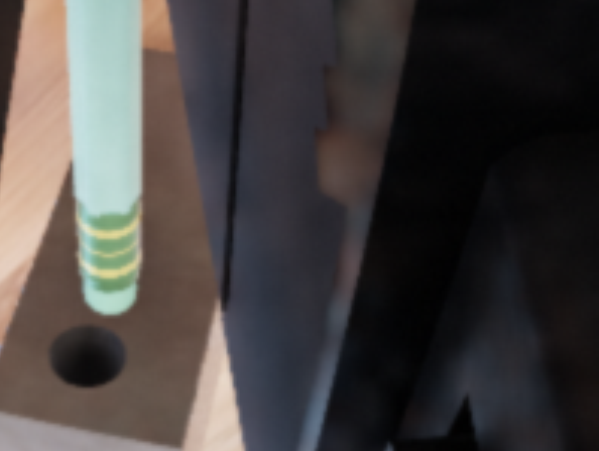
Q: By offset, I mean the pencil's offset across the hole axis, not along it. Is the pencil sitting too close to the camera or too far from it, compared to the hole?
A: Too far

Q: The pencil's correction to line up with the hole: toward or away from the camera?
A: Toward

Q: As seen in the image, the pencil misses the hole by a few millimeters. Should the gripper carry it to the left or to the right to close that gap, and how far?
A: To the left, 3 mm

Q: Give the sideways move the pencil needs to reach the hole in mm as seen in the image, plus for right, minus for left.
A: -3 mm

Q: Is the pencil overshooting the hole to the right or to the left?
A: right
